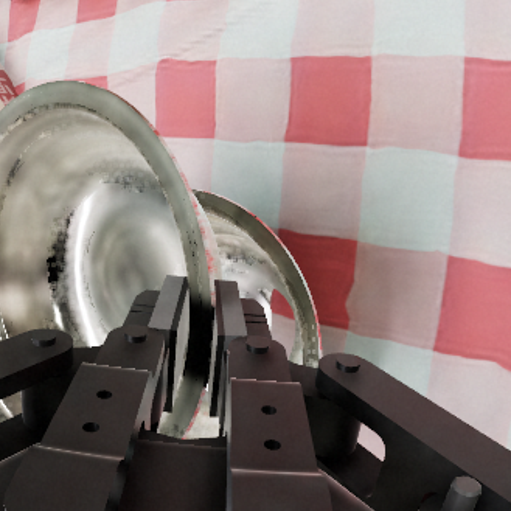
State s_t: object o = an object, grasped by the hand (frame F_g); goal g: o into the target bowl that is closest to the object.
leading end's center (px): [139, 277]
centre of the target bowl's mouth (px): [182, 340]
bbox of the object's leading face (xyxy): [78, 182, 215, 370]
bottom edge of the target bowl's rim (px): [215, 468]
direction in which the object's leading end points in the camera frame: [0.63, -0.05, 0.78]
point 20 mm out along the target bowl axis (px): [152, 350]
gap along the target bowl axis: 34 mm
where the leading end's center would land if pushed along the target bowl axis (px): [194, 268]
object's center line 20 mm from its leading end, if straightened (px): [100, 283]
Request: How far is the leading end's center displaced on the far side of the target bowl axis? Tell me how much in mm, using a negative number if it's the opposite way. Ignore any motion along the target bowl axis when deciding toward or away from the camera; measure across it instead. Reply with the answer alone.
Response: -17
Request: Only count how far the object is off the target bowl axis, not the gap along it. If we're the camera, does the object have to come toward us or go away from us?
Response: away from us
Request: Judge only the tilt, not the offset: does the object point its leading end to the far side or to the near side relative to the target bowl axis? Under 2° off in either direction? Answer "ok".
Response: ok
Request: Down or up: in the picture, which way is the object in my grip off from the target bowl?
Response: up
